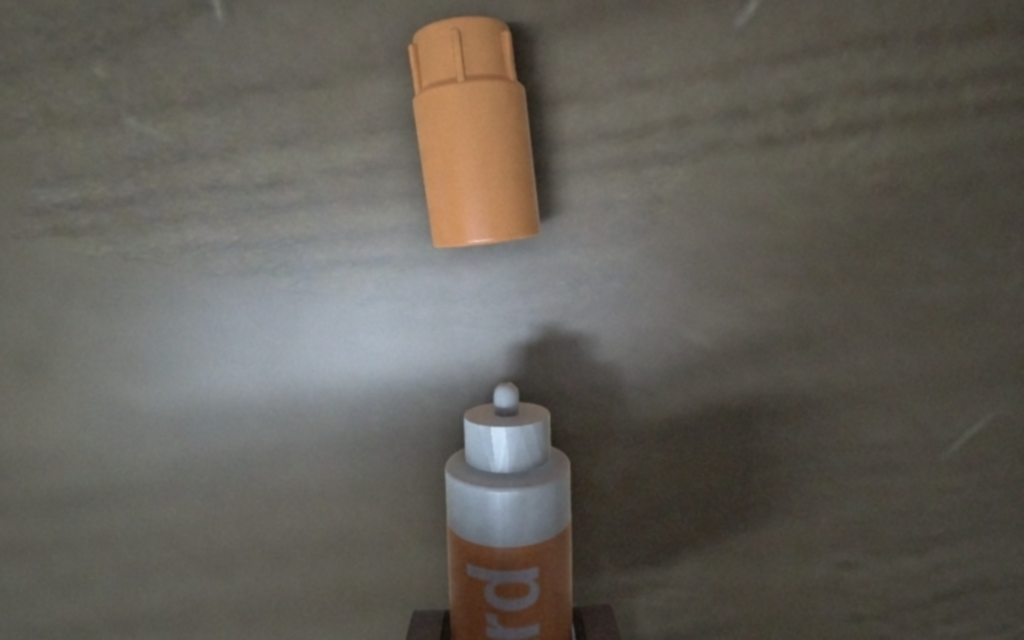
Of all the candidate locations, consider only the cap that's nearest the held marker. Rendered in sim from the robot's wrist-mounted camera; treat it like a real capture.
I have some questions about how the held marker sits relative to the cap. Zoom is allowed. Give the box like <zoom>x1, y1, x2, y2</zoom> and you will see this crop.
<zoom>270, 140, 770, 640</zoom>
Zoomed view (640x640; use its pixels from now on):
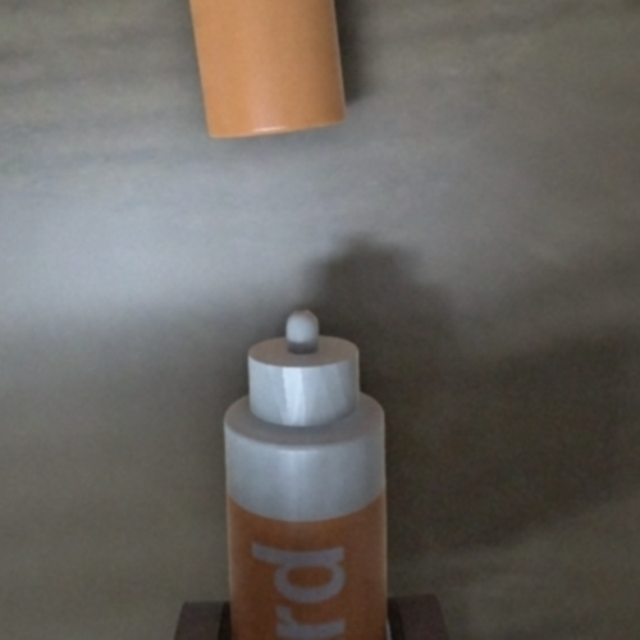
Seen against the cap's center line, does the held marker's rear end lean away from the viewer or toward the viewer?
Toward
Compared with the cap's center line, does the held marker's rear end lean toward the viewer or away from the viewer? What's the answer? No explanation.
Toward
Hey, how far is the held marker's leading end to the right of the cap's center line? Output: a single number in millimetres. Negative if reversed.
0.1
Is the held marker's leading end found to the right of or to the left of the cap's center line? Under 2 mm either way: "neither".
neither
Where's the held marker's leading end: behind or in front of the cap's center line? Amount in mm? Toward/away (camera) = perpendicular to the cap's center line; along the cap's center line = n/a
Can't tell exactly from this view: probably between 17.0 mm in front and 7.0 mm in front. I'd look again from closer, or from another side.
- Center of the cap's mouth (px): (278, 128)
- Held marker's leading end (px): (302, 310)
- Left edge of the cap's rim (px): (220, 135)
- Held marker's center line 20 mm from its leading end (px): (306, 478)
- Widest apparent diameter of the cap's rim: 117 px
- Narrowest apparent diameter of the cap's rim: 8 px
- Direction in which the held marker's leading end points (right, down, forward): [-0.02, -0.99, -0.10]
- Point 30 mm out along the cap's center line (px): (307, 358)
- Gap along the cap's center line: 20.0 mm
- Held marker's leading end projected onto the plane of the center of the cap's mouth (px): (279, 133)
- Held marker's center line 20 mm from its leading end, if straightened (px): (321, 464)
